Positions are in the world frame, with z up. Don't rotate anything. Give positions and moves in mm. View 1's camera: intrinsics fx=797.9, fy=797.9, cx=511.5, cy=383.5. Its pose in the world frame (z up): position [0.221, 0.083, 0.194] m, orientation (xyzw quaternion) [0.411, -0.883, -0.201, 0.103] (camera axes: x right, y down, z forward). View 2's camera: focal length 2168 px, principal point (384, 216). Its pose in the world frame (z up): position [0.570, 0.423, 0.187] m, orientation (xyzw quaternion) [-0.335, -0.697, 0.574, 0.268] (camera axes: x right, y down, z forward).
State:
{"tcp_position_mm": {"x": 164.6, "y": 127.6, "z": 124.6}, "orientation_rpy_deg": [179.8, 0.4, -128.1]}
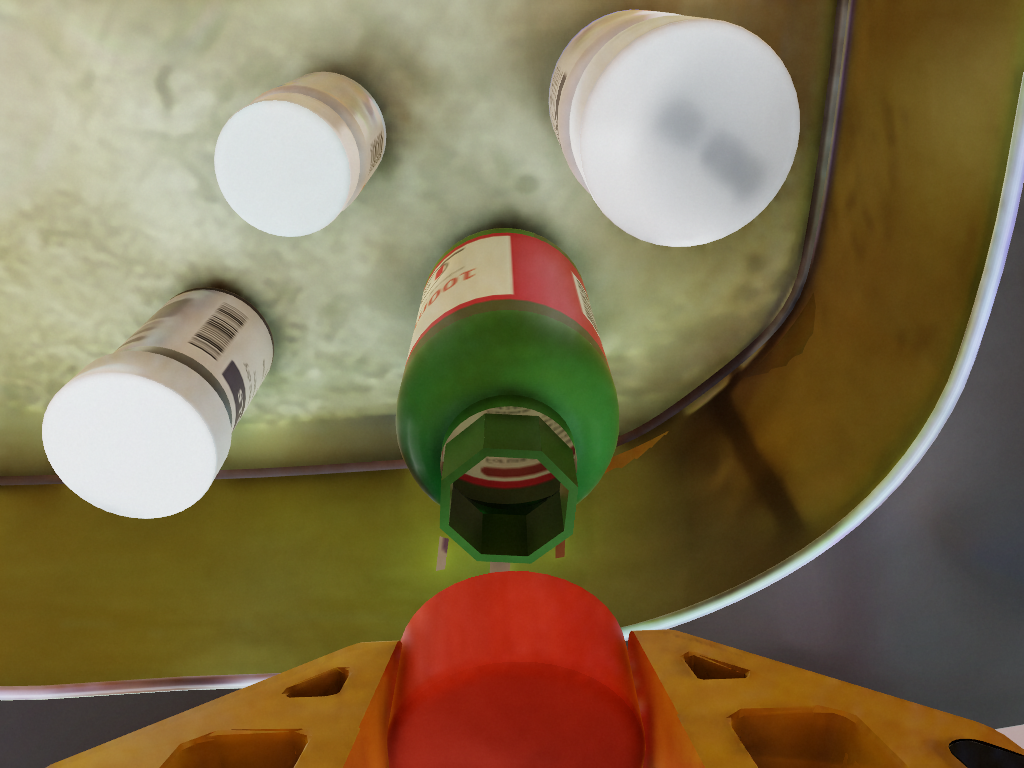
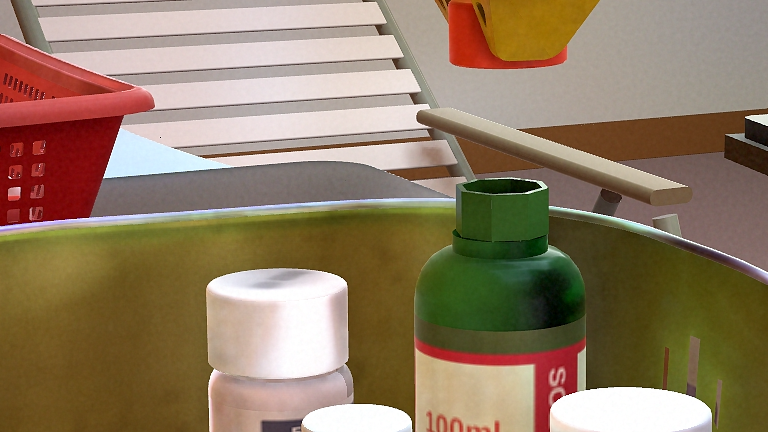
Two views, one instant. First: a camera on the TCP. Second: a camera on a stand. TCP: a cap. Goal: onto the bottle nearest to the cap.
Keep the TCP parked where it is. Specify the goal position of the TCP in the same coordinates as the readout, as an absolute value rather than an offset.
{"x": 164.6, "y": 127.6, "z": 124.6}
